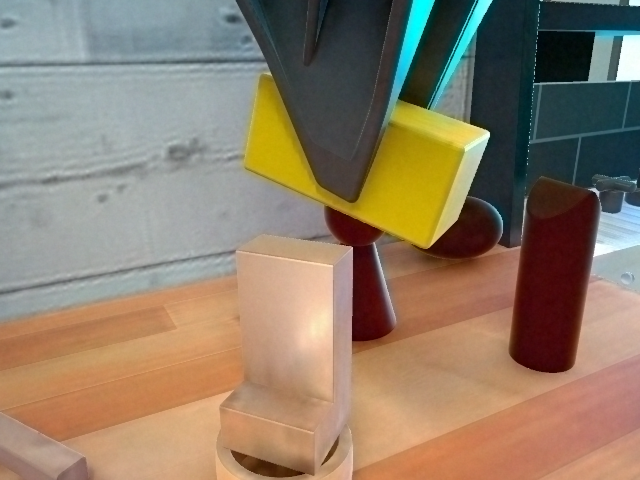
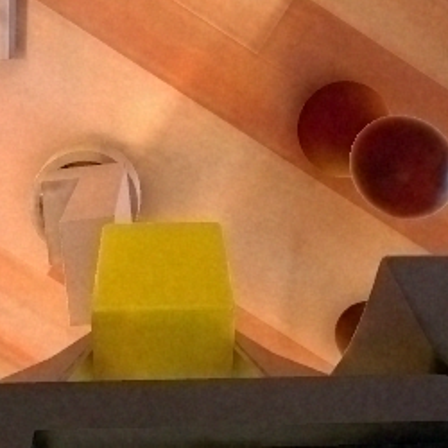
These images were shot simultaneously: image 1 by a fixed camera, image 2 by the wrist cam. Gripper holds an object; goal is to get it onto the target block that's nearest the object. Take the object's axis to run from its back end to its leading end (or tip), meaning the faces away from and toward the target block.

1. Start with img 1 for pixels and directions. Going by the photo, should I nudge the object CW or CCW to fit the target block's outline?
Nudge it 6° CCW.
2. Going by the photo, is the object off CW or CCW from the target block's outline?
It's off 6° CW.
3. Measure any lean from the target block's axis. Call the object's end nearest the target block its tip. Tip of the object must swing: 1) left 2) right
2
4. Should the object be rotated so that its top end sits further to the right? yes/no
no
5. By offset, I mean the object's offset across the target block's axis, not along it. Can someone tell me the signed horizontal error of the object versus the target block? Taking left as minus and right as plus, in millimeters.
+16 mm
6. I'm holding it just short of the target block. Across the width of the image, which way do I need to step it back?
To the left.
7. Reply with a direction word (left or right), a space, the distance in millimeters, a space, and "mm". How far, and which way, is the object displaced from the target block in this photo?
right 16 mm
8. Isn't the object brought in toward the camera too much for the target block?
No
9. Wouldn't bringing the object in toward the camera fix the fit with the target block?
Yes
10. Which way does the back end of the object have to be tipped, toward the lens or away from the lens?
Away from the lens
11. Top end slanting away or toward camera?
toward
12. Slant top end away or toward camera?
away
